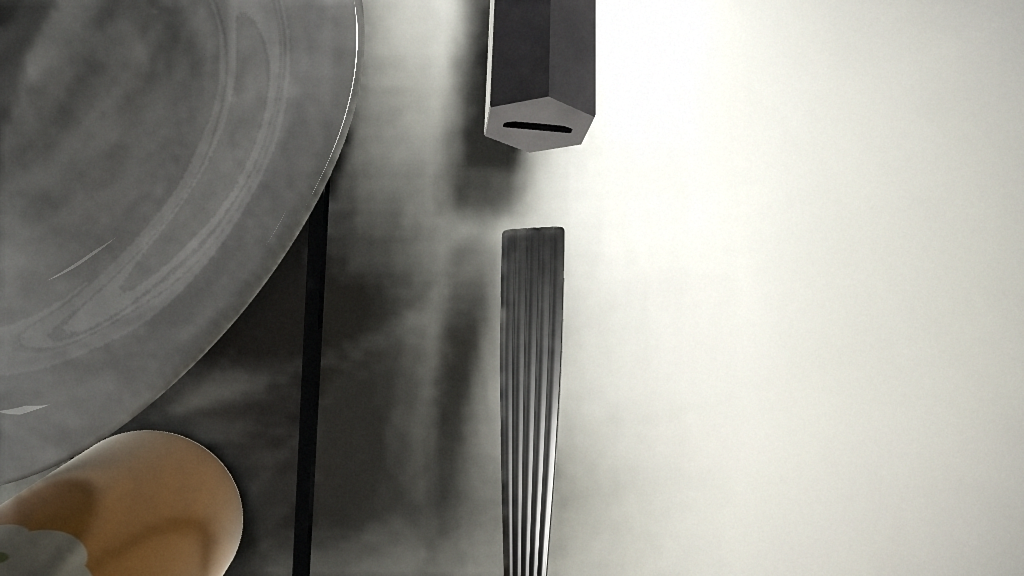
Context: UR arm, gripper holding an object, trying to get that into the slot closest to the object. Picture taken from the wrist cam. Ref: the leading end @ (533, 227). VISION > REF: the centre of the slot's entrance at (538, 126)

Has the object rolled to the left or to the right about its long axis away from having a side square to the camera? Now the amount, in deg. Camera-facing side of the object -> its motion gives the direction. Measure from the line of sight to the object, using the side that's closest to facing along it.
Left, 11°
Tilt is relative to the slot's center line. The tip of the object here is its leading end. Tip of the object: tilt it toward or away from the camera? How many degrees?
Toward, 2°
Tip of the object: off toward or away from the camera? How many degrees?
Away, 2°
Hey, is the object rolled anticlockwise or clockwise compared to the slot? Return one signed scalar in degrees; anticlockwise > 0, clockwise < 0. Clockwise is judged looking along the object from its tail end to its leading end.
+19
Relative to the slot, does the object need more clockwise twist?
Yes.
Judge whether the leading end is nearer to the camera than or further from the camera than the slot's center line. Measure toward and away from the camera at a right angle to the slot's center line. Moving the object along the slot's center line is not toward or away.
Further
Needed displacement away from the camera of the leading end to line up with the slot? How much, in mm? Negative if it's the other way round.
-6.4
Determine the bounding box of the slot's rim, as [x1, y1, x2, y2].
[502, 121, 572, 132]
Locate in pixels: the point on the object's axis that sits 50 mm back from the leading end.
(529, 455)
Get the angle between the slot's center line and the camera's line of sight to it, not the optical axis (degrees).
62°
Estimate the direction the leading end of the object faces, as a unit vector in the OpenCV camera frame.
[0.03, -0.95, 0.31]
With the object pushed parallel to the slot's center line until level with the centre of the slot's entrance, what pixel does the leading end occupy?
(535, 140)
